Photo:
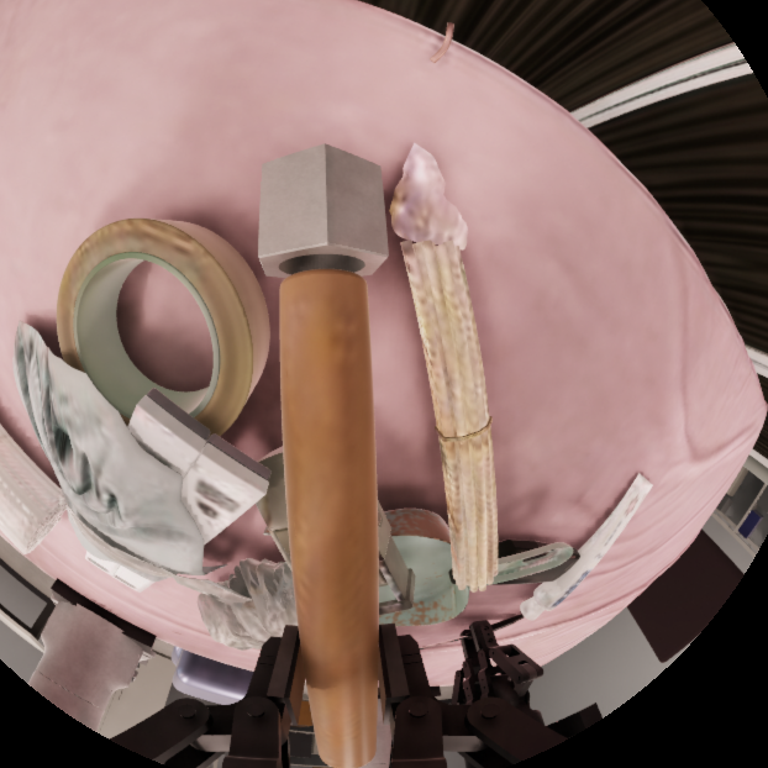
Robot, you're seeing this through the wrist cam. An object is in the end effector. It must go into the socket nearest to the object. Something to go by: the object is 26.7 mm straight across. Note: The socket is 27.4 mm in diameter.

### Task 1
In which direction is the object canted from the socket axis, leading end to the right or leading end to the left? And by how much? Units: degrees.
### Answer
0 degrees

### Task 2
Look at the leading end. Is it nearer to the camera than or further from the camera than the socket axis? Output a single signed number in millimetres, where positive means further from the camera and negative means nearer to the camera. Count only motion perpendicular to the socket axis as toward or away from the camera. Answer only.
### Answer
-2.0

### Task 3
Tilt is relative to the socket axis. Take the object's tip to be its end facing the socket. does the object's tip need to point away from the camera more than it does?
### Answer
no

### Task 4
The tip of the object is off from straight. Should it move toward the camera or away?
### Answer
toward

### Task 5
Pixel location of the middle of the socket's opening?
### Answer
[321, 266]

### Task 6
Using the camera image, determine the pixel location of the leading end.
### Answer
[323, 282]

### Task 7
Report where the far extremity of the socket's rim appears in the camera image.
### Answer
[322, 277]

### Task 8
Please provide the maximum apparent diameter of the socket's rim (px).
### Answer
86

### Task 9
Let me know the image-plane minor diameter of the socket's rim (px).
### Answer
23

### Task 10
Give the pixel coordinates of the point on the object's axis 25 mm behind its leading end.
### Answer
[326, 364]

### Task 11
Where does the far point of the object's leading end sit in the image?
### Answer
[323, 294]

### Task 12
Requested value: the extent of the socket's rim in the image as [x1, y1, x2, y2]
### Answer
[278, 254, 365, 277]

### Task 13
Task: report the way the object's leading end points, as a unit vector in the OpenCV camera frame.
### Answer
[-0.04, -0.97, 0.22]

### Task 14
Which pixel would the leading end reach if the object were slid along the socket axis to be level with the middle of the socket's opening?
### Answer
[322, 265]
